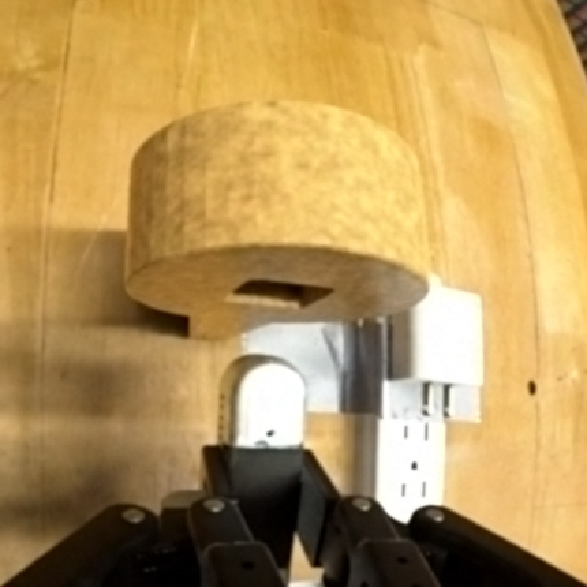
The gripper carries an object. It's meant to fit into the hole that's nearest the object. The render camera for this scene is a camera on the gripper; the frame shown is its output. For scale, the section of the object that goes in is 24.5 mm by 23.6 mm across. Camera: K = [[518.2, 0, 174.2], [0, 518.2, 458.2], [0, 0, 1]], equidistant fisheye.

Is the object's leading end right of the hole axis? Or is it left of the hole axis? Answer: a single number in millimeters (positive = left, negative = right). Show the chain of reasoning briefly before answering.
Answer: Leading end at (263, 354), hole at (278, 295)
Gap along the axis ≈ 18.3 mm
Pushed straight in, it lands at (263, 294)
Its miss has a component of 14.3 px left
Scale that way ≈ 3.3 px/mm
Offset = 14.3 / 3.3 = 4.3 mm
So: +4.3
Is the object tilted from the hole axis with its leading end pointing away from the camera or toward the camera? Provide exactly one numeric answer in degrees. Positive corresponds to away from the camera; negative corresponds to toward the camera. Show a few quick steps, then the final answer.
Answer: If it were straight, the object would be seen about 82° from end-on
It's seen about 91° from end-on
Its tail end leans 91 - 82 = 9° away from the camera, so its leading end points toward the camera
So: -9
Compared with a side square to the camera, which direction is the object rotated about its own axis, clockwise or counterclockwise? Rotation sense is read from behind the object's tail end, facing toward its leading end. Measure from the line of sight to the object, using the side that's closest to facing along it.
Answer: Clockwise
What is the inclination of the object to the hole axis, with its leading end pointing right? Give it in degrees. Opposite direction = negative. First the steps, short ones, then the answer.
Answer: Leading end at (263, 354)
50 mm back along its center line: (253, 514)
If it were straight, that would be at (259, 520)
The difference has a component of 6.6 px left
At about 3.22 px/mm, that's 6.6 / 3.22 = 2.0 mm
Its tail end leans asin(2.0 / 50) = 2° that way, so its leading end points right
So: +2
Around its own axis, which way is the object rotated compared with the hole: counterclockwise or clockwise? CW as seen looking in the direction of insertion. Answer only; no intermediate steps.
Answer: Counterclockwise
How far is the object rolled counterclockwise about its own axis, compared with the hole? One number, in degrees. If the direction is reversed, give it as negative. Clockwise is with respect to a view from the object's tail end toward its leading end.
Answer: +7
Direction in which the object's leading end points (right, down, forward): [0.03, -0.97, -0.23]
